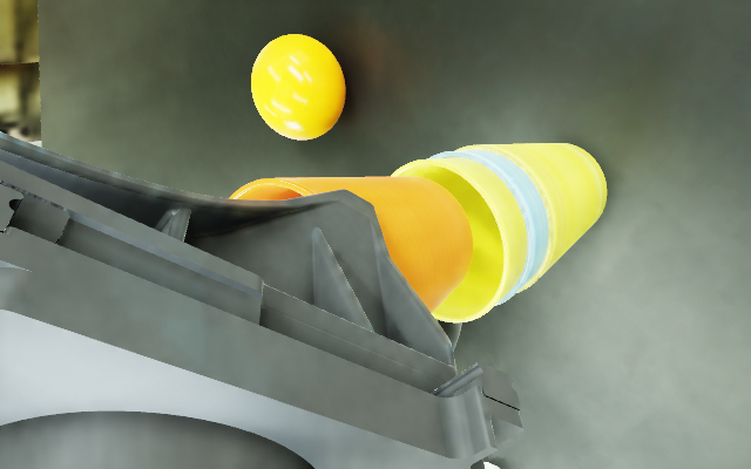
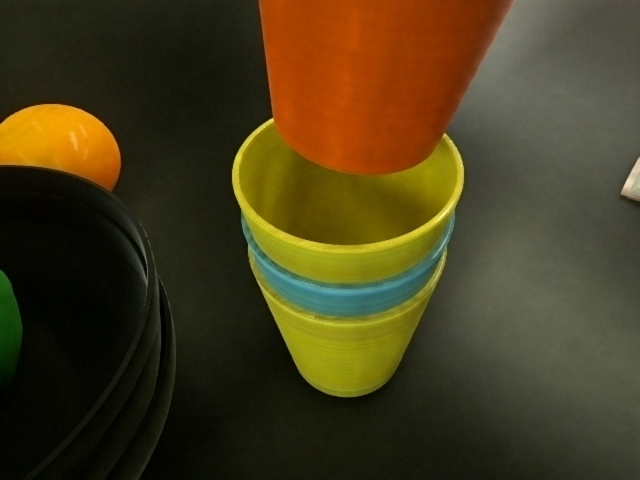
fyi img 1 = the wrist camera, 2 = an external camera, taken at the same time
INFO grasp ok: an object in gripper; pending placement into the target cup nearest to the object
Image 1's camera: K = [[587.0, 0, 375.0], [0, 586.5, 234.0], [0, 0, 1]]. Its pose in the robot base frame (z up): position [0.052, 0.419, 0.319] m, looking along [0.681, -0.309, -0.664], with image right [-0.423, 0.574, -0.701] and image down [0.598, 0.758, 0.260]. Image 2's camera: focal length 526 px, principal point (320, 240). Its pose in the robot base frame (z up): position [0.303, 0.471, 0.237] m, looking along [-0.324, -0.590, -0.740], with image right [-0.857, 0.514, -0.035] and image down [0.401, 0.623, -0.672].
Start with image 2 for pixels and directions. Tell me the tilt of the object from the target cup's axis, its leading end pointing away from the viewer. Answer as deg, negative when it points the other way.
-1
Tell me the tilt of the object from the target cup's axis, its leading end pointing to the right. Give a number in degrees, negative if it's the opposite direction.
-8
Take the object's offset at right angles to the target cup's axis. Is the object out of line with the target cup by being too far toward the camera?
No
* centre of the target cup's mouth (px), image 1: (435, 243)
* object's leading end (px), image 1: (419, 237)
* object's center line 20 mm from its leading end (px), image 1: (393, 248)
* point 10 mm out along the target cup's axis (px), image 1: (421, 249)
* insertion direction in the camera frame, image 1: [0.70, -0.26, 0.66]
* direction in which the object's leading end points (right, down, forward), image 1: [0.61, -0.23, 0.76]
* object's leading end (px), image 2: (356, 123)
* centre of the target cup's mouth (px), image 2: (346, 164)
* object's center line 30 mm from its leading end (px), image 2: (372, 36)
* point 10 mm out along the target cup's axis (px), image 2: (346, 140)
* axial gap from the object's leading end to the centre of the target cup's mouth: 12.2 mm
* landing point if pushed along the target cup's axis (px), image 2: (355, 152)
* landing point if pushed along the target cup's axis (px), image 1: (437, 230)
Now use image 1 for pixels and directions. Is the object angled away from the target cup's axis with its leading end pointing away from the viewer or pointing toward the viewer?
away
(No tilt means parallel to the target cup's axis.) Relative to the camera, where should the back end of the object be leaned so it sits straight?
Away from the camera
